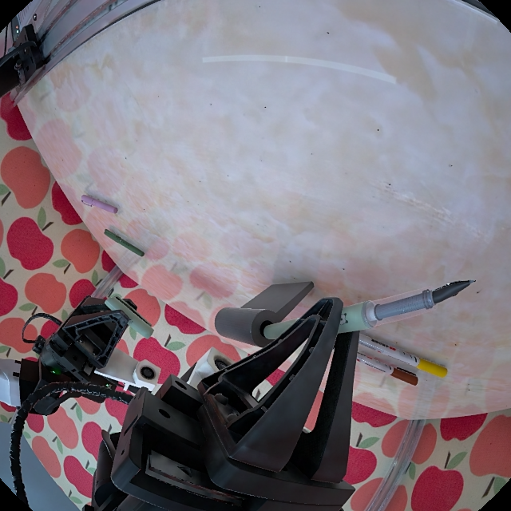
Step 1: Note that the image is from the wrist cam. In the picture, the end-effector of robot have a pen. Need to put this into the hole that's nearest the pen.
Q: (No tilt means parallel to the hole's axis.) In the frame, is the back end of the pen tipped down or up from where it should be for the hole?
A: up
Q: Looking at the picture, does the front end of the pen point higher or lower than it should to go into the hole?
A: lower
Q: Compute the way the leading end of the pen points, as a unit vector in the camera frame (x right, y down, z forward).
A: [-0.49, 0.34, 0.80]
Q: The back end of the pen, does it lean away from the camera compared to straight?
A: No
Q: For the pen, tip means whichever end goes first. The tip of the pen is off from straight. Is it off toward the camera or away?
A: away
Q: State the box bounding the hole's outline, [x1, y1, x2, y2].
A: [259, 320, 273, 337]
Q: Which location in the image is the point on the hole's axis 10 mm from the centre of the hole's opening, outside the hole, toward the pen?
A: (276, 330)
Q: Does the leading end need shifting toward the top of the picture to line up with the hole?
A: Yes
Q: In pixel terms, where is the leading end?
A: (268, 332)
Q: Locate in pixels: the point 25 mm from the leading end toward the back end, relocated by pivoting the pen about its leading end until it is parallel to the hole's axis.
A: (295, 336)
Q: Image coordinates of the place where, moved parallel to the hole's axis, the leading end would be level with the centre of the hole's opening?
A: (266, 331)
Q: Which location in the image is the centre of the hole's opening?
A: (266, 328)
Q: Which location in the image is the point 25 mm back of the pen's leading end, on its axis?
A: (291, 329)
